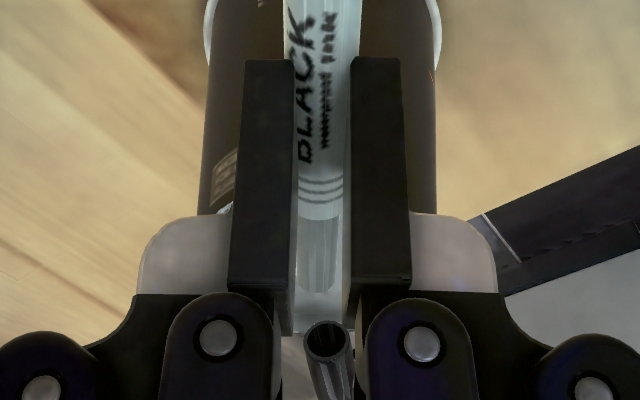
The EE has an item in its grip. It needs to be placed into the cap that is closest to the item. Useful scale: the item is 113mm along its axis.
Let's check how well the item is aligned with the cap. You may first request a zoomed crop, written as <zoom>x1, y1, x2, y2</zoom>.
<zoom>170, 140, 430, 400</zoom>
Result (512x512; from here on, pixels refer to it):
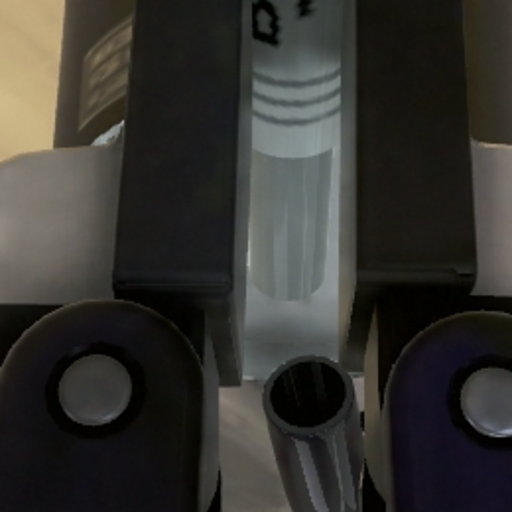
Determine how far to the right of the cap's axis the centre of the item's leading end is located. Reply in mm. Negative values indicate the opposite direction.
+1
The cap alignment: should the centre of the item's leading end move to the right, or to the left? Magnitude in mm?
1 mm left
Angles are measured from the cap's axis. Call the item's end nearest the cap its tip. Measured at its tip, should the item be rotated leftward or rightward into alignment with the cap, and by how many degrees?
Rightward, 7.6°
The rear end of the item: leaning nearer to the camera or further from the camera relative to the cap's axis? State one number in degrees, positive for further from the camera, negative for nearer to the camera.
-4.9
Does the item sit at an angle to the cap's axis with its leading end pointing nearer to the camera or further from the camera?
further
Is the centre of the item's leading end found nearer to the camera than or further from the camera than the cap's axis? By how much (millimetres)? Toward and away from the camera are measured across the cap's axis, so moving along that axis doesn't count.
3 mm nearer
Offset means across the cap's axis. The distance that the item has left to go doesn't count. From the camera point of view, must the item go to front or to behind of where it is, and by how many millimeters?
To behind, 3 mm
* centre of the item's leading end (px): (287, 268)
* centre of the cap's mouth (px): (307, 393)
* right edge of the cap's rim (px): (345, 385)
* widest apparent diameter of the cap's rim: 77 px
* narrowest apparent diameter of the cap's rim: 65 px
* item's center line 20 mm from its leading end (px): (290, 155)
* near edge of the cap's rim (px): (314, 426)
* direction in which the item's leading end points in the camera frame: [-0.02, 0.68, 0.74]
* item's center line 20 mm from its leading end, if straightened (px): (262, 148)
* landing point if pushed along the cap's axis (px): (317, 411)
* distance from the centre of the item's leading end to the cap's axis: 3 mm
